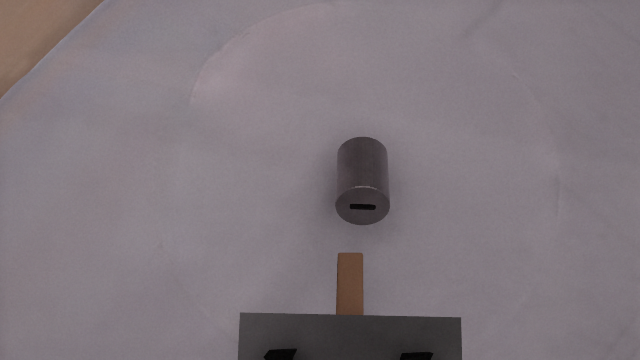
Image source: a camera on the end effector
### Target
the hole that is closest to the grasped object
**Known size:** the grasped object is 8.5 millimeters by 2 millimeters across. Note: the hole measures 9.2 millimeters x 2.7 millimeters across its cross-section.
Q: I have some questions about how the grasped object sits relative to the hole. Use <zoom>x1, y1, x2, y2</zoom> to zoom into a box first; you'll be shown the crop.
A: <zoom>280, 170, 460, 350</zoom>
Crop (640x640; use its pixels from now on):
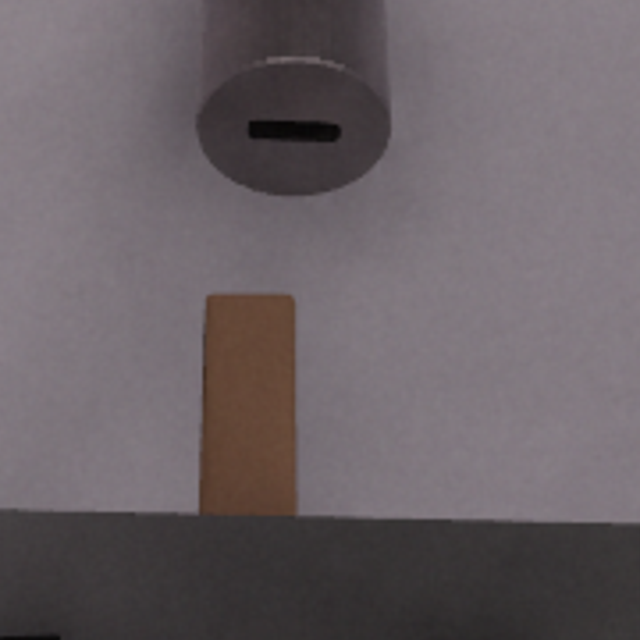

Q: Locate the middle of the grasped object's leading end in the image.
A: (250, 296)

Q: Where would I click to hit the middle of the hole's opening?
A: (293, 131)

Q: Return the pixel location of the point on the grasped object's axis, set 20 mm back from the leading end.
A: (248, 474)

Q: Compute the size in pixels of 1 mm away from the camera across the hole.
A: 7.2

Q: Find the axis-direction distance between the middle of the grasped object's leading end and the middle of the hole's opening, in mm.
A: 16 mm

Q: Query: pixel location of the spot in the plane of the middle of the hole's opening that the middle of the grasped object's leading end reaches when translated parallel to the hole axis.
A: (251, 169)

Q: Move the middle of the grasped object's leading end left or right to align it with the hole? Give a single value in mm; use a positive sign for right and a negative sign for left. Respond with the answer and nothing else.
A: 4

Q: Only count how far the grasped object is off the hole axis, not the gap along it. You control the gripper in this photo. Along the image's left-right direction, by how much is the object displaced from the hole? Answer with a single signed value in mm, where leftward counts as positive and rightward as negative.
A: +4 mm

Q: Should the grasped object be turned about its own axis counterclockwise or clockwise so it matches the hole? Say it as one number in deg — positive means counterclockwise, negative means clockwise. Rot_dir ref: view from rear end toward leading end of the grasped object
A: -3.2

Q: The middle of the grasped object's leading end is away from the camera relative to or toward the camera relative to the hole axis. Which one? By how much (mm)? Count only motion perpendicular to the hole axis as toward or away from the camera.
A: Away, 6 mm

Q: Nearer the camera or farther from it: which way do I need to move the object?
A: Nearer the camera.

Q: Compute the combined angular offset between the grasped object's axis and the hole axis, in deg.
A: 0.7 deg
